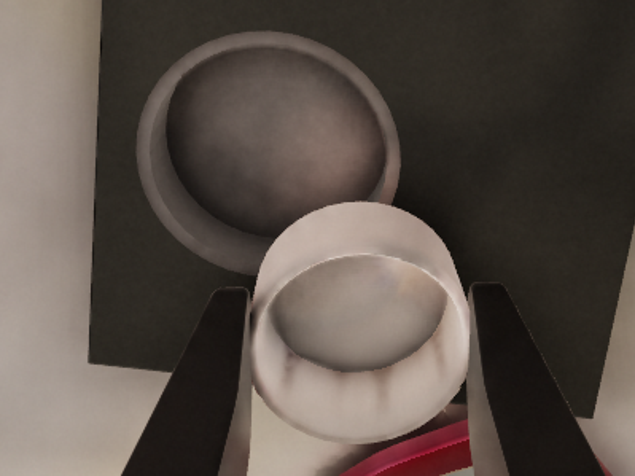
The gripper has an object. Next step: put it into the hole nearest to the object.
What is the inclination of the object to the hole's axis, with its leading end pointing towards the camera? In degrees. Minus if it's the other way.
0
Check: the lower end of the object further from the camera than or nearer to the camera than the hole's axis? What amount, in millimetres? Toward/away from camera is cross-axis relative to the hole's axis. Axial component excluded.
12.1 mm further
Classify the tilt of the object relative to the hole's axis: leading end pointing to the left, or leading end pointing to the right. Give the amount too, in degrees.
6° left
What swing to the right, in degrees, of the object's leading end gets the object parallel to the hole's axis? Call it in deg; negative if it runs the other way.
6
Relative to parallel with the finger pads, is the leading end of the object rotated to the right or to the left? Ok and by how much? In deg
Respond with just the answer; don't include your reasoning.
1° left
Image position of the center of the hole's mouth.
(268, 159)
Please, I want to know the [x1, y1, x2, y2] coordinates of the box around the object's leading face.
[257, 198, 456, 373]
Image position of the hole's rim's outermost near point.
(294, 48)
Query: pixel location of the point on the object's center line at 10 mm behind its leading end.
(359, 329)
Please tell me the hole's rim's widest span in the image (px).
238
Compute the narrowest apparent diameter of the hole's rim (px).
218
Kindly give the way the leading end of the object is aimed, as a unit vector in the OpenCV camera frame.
[-0.11, -0.33, 0.94]
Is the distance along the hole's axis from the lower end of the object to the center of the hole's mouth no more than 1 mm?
no
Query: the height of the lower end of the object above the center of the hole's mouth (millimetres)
8.2
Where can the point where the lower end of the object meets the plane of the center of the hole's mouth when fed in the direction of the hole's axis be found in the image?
(361, 261)
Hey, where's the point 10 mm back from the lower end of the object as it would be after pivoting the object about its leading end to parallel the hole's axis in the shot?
(352, 327)
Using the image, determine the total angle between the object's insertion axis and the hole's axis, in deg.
6
